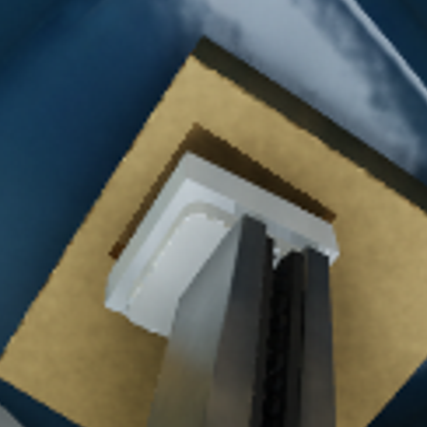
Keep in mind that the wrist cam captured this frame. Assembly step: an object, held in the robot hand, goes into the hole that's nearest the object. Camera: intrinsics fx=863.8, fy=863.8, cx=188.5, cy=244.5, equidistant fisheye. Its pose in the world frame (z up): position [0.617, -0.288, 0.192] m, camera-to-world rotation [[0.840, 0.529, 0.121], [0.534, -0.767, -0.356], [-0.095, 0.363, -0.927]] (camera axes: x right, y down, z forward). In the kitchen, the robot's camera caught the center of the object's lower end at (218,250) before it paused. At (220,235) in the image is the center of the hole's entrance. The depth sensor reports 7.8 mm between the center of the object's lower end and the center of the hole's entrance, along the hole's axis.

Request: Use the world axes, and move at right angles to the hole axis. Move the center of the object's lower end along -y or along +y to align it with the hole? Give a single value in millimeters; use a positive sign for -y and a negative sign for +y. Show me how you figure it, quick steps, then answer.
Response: Move right ≈ -0.1 mm, along [0.91, 0.41, 0.00]
Move farther from the camera ≈ -0.1 mm, along [0.41, -0.91, 0.00]
y: -0.1 × 0.41 + -0.1 × -0.91 = 0.1 mm
Answer: -0.1

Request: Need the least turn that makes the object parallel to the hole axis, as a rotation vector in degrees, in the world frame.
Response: [-8, -11, 0]

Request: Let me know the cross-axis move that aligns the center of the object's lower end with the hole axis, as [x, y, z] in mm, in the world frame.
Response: [-0.1, 0.0, 0.0]

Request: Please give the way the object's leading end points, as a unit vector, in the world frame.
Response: [-0.19, 0.14, -0.97]

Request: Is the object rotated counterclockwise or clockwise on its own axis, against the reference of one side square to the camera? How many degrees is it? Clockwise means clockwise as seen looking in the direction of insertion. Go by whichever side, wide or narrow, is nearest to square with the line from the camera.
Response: 32° clockwise

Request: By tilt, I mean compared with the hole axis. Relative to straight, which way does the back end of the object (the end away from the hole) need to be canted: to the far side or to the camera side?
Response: Camera side

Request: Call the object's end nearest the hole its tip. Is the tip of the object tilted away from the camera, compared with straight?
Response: No
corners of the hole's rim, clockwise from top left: (195,121), (337,215), (243,339), (107,255)
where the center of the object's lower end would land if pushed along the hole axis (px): (221,235)
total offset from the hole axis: 0.1 mm
